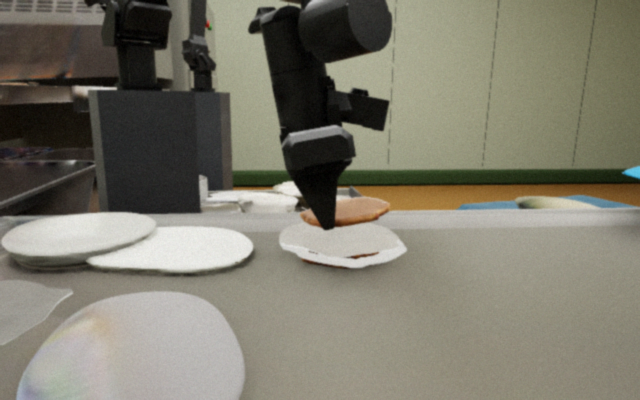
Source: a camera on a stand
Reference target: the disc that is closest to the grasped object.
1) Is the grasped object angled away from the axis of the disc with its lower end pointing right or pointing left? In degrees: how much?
right, 10 degrees
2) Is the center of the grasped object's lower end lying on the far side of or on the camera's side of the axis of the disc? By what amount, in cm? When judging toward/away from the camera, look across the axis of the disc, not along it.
Unclear from this view: somewhere between 0.70 cm to the camera's side and 0.90 cm to the far side. A closer look or another angle would help.
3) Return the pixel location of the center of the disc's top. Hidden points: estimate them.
(339, 234)
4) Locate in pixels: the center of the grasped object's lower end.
(344, 214)
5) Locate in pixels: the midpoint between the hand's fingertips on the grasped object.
(323, 218)
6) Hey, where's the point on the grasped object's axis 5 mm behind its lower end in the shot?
(343, 210)
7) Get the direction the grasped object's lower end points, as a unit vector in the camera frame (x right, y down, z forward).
[0.16, 0.96, 0.23]
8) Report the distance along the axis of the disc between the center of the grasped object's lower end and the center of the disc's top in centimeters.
2.09 cm
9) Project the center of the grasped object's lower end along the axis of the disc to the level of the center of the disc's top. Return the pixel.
(344, 233)
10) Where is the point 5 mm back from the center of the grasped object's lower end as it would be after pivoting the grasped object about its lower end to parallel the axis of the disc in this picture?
(344, 210)
